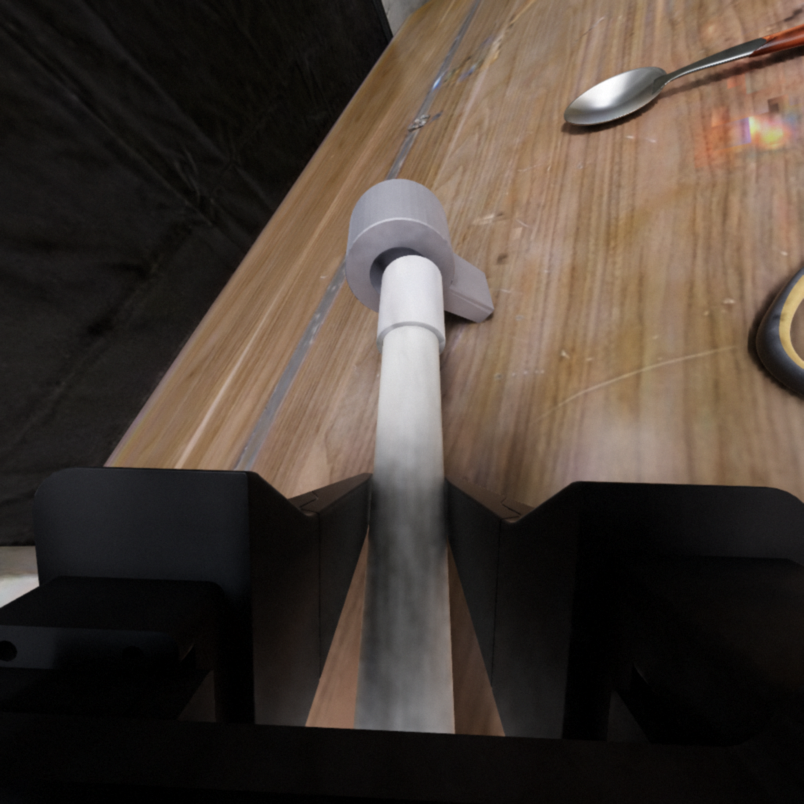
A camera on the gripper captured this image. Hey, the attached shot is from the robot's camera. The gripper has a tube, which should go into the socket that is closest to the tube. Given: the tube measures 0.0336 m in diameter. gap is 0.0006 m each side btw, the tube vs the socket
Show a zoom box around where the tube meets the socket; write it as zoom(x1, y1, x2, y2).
zoom(250, 170, 570, 490)
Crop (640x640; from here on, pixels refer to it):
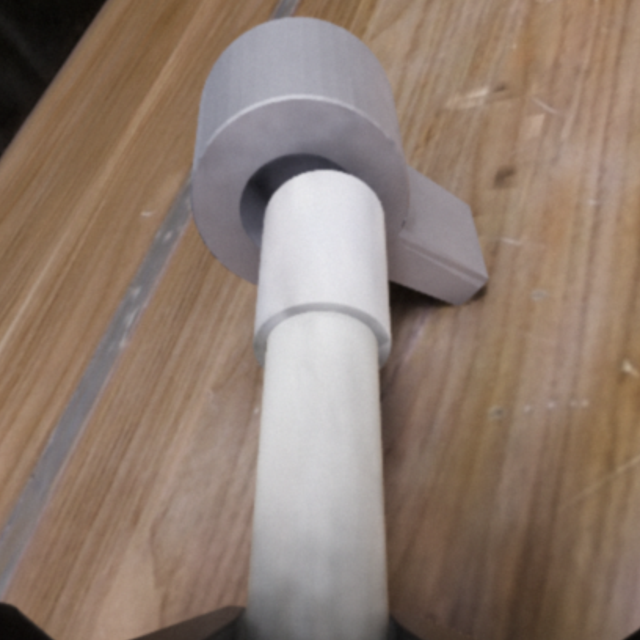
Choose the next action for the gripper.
Tilt the tube's rear end 3° right, pivoting on its leading end. Shift the tube 6.4 mm left. Then slide it straight in.
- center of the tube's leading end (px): (323, 225)
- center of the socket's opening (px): (300, 213)
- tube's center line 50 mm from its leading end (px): (321, 371)
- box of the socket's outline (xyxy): [239, 153, 361, 261]
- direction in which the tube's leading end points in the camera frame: [0.03, -0.89, 0.45]
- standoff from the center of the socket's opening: 6.1 mm
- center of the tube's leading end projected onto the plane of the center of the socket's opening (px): (322, 211)
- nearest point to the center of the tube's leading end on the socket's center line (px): (301, 227)
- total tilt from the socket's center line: 3°
